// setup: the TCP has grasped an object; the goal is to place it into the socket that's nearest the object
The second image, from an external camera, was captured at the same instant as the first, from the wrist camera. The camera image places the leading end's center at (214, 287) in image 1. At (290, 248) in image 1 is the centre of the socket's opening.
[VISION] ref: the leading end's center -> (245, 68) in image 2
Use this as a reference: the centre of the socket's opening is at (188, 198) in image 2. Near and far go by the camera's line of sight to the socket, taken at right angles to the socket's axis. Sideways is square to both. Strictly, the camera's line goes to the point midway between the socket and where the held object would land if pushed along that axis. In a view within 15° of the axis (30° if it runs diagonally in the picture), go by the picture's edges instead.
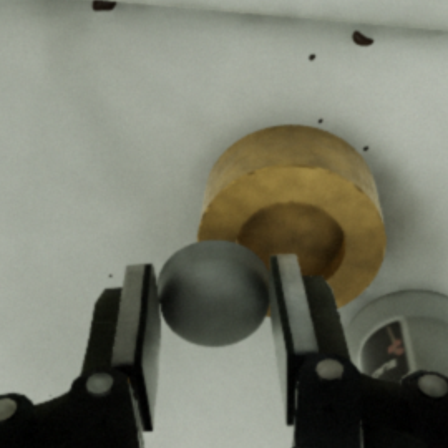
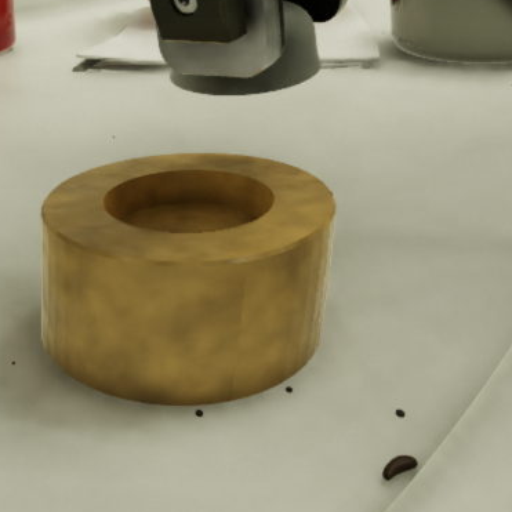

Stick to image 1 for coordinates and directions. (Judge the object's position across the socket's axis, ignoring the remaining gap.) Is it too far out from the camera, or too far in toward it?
Too far out from the camera, 0.7 mm.
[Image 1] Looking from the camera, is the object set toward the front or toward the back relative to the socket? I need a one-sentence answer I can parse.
It is set toward the back.
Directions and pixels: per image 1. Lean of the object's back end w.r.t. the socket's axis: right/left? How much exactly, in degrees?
6 degrees right
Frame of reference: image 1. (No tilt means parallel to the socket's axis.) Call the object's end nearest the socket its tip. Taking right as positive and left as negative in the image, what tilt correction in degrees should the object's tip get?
6°
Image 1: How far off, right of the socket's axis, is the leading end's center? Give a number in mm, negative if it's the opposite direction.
-20.2
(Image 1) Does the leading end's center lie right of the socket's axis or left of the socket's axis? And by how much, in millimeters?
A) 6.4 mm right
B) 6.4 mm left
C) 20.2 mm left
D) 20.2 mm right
C
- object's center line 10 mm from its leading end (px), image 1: (215, 311)
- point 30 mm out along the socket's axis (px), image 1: (291, 317)
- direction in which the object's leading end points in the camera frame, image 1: [-0.03, -0.55, 0.84]
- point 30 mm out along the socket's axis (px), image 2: (186, 25)
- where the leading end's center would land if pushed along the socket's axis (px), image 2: (244, 165)
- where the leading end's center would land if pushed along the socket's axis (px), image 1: (219, 246)
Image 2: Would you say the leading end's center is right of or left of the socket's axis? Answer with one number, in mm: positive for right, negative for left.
+10.5
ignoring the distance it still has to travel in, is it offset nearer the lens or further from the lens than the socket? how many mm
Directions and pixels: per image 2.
further from the lens, 17.3 mm
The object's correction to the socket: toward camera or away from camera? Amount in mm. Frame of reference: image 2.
Toward camera, 17.3 mm.
